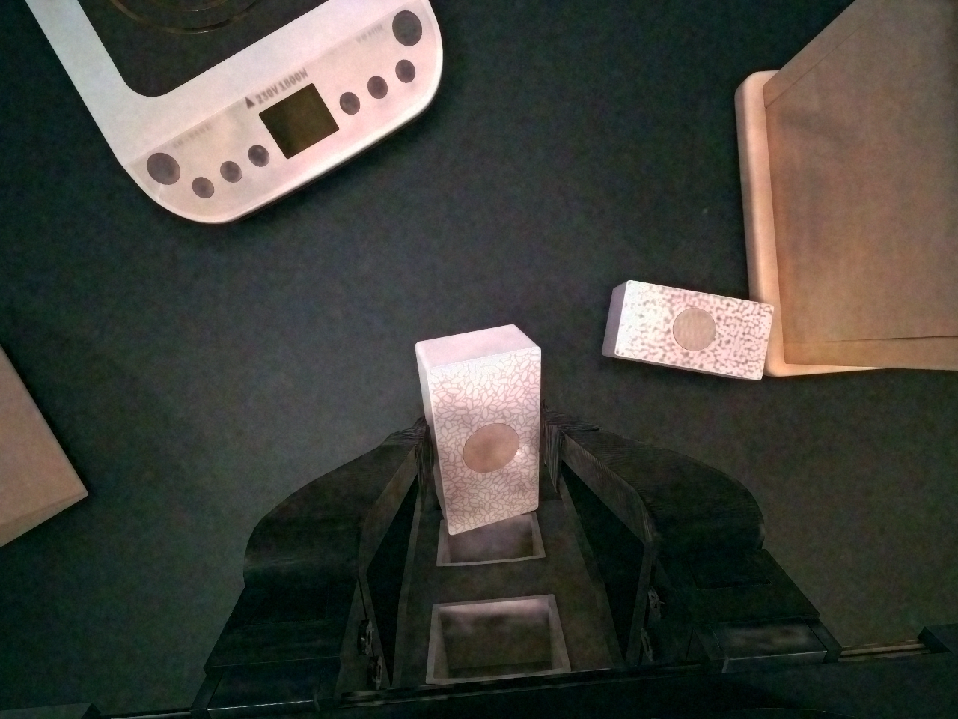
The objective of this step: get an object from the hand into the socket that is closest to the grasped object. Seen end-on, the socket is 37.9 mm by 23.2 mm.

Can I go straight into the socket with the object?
Not yet. Swing the object's rear end 7° away from the camera, pivoting on its leading end. Roll it 16° clockwise, as seen from its rear end. Shift the object 1.0 mm toward the camera. Then push it straight in.
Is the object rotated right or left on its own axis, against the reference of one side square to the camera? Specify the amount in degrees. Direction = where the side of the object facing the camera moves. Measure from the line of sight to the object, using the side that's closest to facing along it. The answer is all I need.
right, 16°
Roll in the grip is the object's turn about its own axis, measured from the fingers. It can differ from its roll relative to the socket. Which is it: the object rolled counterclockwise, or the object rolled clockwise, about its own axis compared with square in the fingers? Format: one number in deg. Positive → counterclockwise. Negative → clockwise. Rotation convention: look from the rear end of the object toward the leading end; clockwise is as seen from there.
15
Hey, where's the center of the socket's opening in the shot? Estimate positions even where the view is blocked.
(489, 537)
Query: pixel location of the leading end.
(486, 502)
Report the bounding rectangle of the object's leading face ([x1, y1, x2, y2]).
[437, 473, 538, 537]
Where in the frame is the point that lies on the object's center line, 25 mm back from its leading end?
(482, 454)
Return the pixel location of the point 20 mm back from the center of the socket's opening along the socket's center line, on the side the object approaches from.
(485, 498)
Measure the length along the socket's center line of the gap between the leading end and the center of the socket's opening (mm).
16.8 mm
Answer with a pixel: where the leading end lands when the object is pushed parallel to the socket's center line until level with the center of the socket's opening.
(489, 536)
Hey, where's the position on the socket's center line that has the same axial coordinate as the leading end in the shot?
(486, 504)
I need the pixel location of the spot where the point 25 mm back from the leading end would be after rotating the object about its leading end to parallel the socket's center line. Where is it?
(481, 449)
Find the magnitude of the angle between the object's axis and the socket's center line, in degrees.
7°
